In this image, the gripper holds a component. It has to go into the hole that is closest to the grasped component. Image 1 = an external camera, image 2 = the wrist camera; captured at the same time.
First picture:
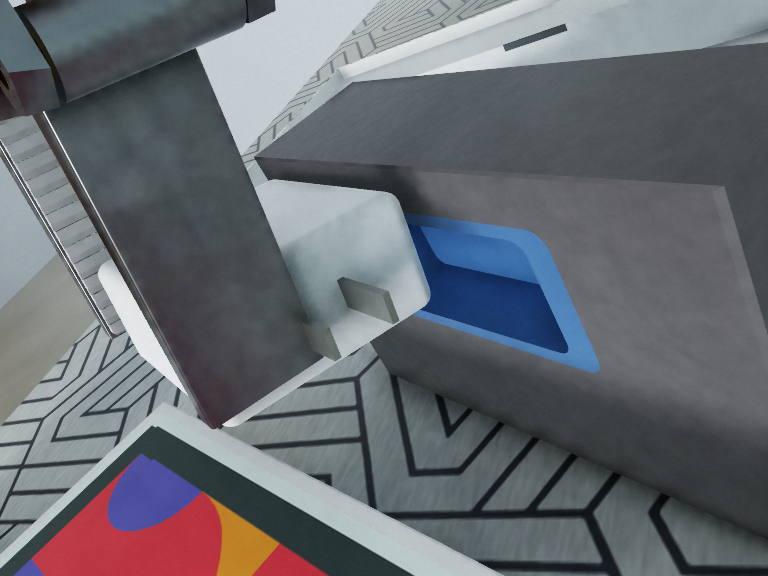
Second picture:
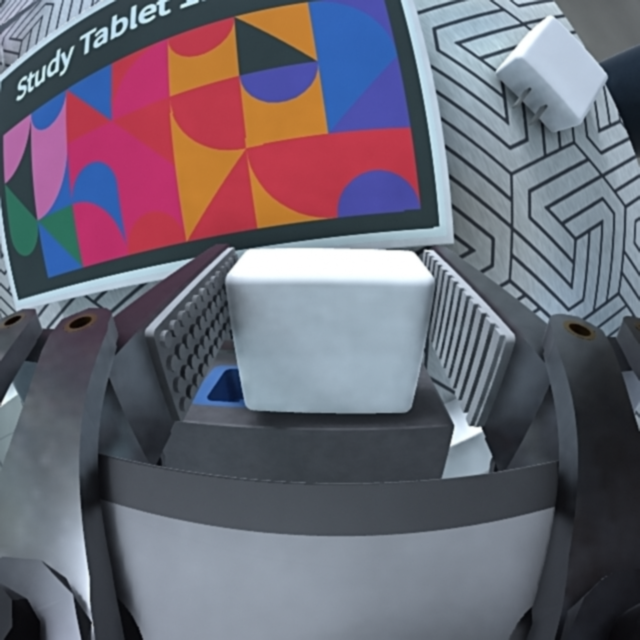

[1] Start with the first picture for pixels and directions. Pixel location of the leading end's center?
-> [349, 231]

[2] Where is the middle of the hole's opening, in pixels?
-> [446, 277]

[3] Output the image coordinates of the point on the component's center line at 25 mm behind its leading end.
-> [257, 282]

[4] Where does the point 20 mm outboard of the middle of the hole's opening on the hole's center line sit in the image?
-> [384, 336]

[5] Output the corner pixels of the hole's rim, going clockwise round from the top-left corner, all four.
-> [343, 213], [520, 242], [573, 356], [396, 302]

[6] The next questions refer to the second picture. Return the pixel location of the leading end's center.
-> [328, 391]

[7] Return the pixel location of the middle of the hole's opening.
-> [283, 385]

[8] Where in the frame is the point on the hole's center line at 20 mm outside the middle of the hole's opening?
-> [280, 341]

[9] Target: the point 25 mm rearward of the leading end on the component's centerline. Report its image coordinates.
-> [329, 333]

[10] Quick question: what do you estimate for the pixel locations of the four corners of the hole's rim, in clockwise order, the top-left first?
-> [226, 368], [354, 369], [357, 404], [204, 400]

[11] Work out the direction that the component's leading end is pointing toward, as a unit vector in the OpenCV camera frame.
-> [0.00, 0.88, 0.48]

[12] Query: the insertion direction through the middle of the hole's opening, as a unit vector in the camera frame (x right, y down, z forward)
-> [0.03, 0.95, 0.31]

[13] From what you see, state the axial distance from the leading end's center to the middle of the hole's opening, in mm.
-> 6.1

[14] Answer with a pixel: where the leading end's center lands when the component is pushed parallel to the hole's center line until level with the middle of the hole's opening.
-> [328, 405]

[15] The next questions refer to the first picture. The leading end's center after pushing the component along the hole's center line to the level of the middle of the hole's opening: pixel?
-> [367, 216]

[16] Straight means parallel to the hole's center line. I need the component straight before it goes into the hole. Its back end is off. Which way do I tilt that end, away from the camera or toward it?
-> Away from the camera.

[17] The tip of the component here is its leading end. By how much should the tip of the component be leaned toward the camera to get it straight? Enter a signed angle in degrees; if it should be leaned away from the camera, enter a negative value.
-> 3°

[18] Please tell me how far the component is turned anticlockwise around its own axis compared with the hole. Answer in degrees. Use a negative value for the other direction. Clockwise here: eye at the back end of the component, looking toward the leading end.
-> 1

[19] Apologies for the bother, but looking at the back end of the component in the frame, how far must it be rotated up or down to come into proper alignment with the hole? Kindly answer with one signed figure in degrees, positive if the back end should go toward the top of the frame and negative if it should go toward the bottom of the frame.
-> -10°

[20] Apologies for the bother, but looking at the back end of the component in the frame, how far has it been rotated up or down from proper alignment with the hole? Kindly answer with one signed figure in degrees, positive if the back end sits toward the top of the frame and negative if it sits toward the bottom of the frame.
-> +10°

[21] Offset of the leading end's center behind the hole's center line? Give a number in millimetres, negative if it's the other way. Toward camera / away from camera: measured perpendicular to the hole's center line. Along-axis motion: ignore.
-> 9.9

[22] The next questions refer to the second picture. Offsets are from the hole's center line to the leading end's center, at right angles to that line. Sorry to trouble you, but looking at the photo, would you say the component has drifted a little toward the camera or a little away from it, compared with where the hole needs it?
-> toward
